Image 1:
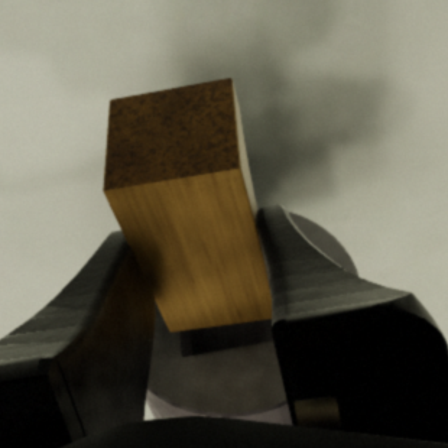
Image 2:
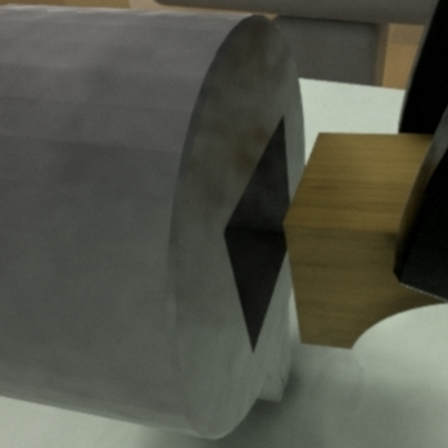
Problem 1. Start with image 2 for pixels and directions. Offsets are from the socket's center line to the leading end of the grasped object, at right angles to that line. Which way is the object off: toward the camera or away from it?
Away from the camera, 3 mm.

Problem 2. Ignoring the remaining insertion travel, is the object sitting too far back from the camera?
Yes.

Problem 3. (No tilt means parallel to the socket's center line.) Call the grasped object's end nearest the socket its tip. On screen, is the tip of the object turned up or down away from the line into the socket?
down

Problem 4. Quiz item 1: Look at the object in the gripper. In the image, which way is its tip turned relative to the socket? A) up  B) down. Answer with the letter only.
B

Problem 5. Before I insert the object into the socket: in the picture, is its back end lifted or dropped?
Lifted

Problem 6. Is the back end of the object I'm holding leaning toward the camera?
Yes.
